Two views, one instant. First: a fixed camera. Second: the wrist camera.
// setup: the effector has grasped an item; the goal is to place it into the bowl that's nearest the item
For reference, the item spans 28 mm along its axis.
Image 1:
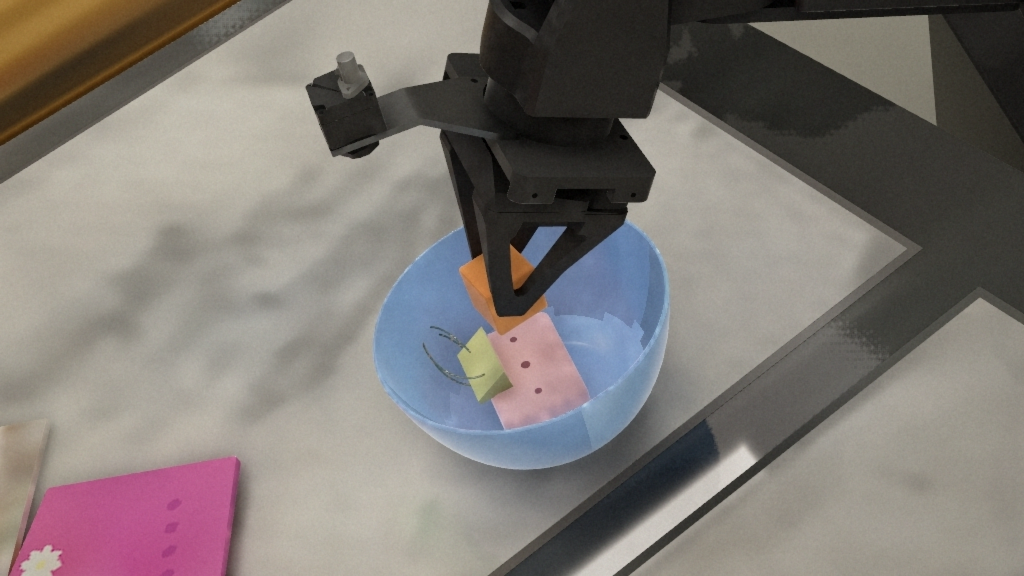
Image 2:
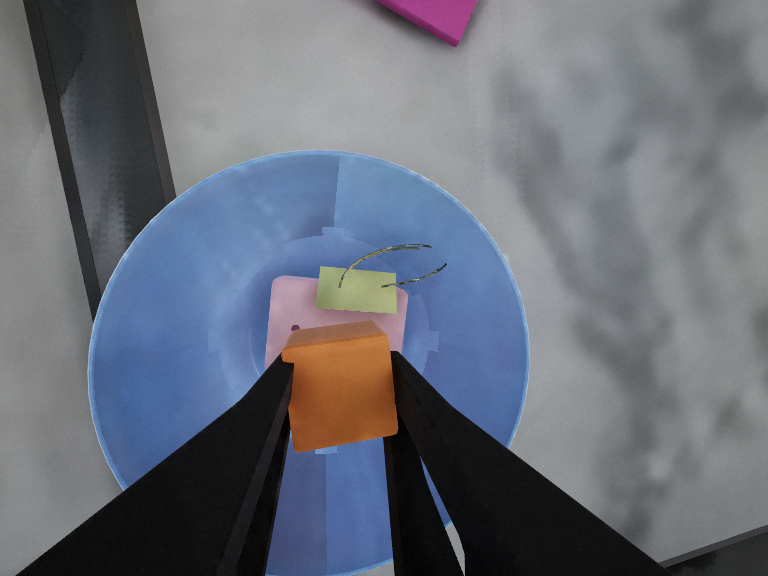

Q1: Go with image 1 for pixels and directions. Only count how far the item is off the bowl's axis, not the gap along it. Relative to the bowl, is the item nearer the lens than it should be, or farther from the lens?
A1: Farther
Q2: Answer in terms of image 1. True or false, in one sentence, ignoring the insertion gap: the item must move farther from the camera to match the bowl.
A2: False, it must not move farther from the camera.
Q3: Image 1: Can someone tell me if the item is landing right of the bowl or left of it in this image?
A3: It's landing left of it.
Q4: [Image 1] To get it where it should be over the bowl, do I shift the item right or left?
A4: right
